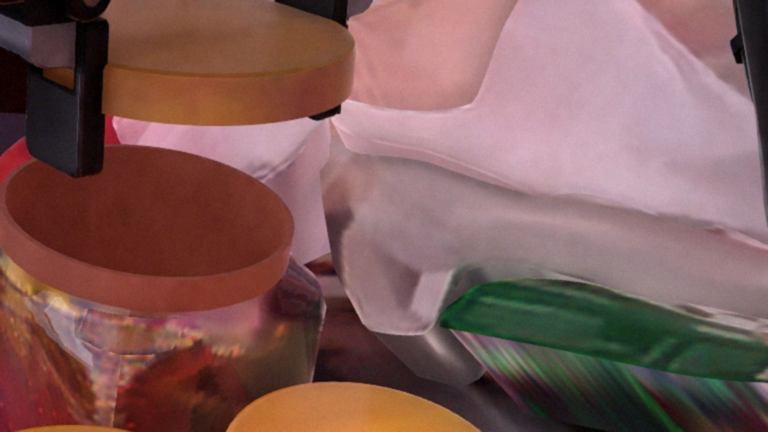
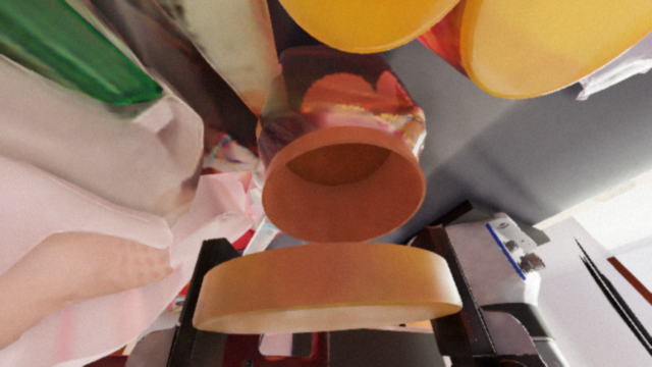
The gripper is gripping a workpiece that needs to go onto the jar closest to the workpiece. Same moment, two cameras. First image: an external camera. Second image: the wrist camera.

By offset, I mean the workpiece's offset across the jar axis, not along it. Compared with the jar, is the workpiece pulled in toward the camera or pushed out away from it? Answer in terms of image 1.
Pushed out

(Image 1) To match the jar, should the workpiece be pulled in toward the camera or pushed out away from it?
Pulled in

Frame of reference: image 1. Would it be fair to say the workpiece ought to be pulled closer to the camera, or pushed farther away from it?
pulled

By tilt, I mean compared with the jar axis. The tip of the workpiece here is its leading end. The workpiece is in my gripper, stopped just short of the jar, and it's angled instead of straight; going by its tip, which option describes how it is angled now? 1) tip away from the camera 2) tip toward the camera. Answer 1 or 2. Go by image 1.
2

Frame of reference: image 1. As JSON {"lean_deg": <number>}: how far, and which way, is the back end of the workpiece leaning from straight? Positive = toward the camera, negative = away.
{"lean_deg": -5}

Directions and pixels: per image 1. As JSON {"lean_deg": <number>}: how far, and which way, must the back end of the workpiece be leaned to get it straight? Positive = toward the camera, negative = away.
{"lean_deg": 5}

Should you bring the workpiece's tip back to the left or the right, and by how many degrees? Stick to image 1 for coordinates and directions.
The left, 5°

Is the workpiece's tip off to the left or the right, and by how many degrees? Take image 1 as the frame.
The right, 5°

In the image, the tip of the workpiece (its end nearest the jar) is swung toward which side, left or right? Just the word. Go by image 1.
right

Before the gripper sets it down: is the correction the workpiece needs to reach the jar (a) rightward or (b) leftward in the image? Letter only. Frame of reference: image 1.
b

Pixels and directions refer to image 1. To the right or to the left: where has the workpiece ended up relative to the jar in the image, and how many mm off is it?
To the right, 6.5 mm
